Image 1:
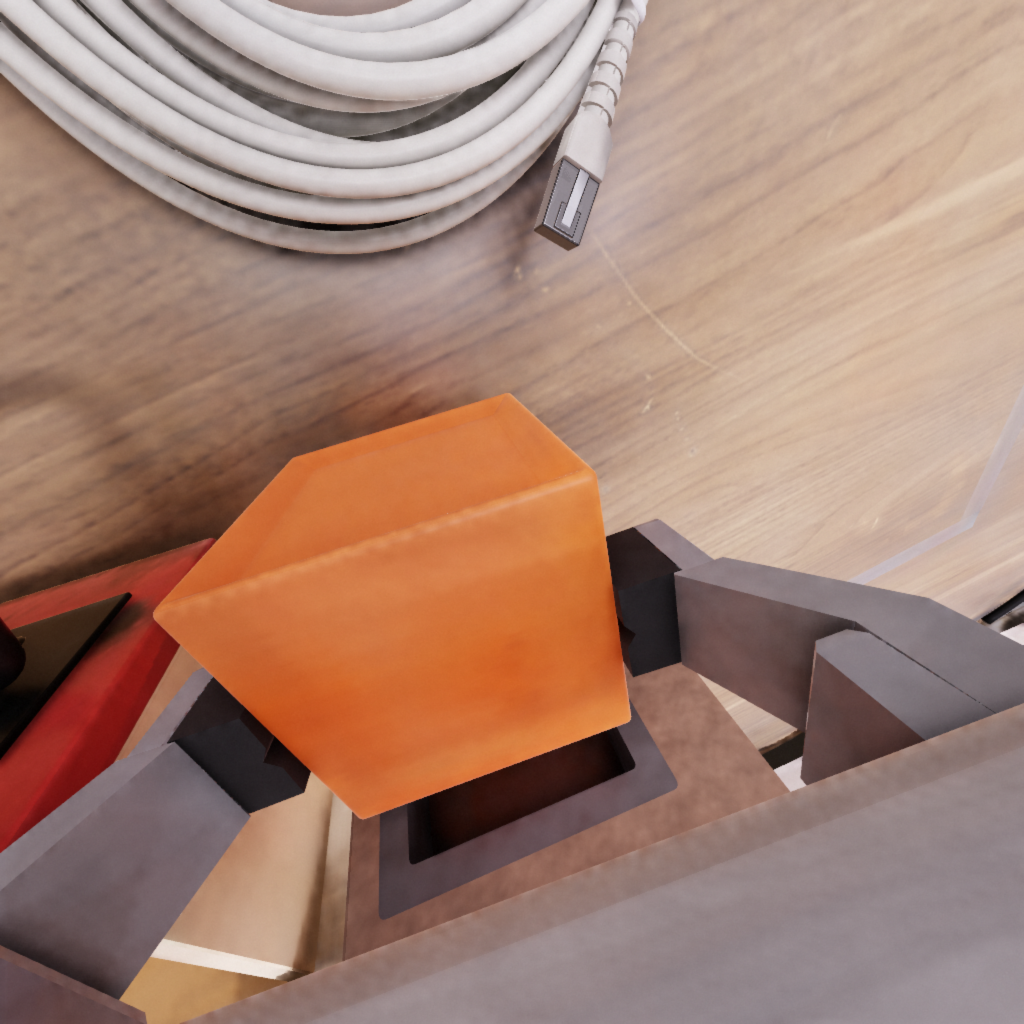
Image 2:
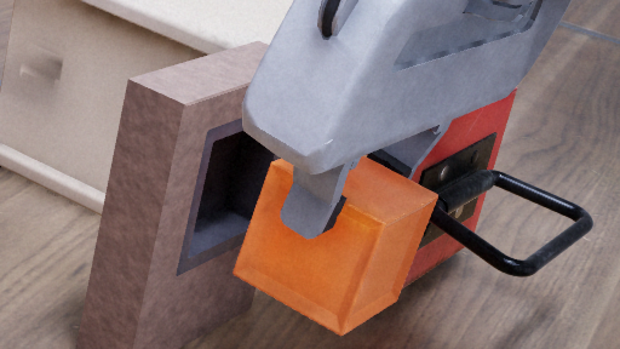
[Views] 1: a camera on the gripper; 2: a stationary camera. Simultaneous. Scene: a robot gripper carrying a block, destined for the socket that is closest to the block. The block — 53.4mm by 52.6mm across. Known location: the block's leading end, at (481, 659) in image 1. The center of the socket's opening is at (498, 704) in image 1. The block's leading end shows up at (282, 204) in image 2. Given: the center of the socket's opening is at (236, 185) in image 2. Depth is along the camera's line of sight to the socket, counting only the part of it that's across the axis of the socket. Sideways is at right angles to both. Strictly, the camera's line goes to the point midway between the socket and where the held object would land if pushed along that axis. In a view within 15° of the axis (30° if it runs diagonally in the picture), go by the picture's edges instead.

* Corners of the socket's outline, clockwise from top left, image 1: (401, 659), (553, 604), (637, 767), (409, 866)
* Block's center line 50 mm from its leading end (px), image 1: (403, 481)
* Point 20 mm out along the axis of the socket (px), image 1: (482, 663)
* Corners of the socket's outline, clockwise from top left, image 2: (213, 141), (283, 115), (257, 225), (187, 258)
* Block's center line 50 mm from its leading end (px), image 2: (383, 260)
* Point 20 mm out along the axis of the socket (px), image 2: (275, 203)
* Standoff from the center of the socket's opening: 23.1 mm
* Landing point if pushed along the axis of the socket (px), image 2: (236, 183)
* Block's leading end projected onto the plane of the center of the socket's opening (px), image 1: (500, 707)
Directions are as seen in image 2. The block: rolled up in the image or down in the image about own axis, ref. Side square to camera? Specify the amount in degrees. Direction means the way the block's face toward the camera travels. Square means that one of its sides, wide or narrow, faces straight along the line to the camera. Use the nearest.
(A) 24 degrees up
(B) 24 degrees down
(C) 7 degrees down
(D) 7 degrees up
B
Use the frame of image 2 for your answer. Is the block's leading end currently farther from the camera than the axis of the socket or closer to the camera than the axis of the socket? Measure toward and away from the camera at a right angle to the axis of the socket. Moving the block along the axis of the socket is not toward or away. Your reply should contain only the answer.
Closer
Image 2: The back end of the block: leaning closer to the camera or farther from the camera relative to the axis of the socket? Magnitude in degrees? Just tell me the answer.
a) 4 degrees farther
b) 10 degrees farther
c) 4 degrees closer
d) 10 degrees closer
a
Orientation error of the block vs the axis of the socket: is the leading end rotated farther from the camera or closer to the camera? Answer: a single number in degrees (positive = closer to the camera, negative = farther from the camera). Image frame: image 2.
4
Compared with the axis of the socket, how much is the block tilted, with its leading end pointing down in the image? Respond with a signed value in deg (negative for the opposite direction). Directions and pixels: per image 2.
-3
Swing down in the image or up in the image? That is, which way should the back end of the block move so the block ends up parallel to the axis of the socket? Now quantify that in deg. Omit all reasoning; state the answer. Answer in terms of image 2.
Up, 3 degrees
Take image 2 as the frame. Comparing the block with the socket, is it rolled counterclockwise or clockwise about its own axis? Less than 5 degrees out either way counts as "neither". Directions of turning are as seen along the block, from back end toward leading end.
neither
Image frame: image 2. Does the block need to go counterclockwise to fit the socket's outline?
Yes
